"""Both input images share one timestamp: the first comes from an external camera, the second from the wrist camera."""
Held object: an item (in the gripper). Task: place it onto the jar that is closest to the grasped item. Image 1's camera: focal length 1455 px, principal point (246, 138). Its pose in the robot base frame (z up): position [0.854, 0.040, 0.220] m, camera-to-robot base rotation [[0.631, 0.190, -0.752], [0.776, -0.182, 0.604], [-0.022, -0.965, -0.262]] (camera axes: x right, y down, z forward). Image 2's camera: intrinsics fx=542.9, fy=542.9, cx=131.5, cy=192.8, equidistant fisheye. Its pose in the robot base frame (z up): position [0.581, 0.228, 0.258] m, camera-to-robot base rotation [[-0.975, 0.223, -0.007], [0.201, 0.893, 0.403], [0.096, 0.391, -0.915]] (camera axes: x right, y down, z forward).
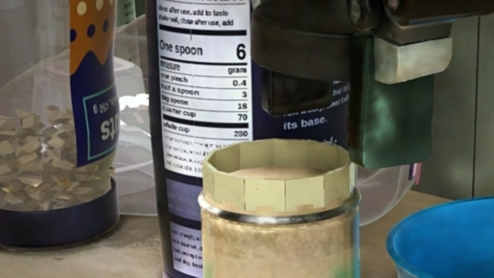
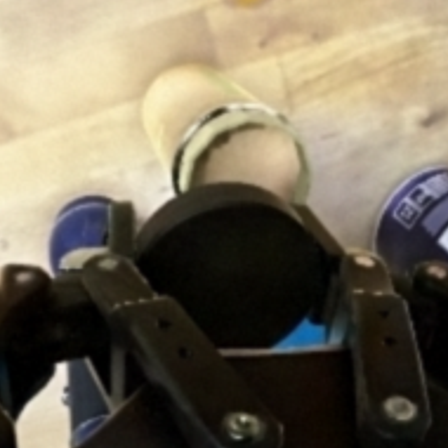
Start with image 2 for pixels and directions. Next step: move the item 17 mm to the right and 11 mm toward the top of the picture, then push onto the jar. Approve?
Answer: No. Tilt the item's tail end 4.3 degrees to the right, pivoting on its leading end. Then make that move, and slide it straight on.
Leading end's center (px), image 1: (340, 58)
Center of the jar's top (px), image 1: (278, 158)
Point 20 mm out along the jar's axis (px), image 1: (277, 91)
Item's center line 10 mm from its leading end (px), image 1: (341, 23)
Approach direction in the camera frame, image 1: [0.02, 0.96, 0.26]
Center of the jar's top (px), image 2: (250, 183)
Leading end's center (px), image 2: (220, 265)
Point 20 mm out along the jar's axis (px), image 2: (270, 209)
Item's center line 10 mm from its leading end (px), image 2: (227, 285)
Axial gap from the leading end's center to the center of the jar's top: 31 mm
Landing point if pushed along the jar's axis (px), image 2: (197, 216)
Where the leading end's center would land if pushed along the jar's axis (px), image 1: (340, 167)
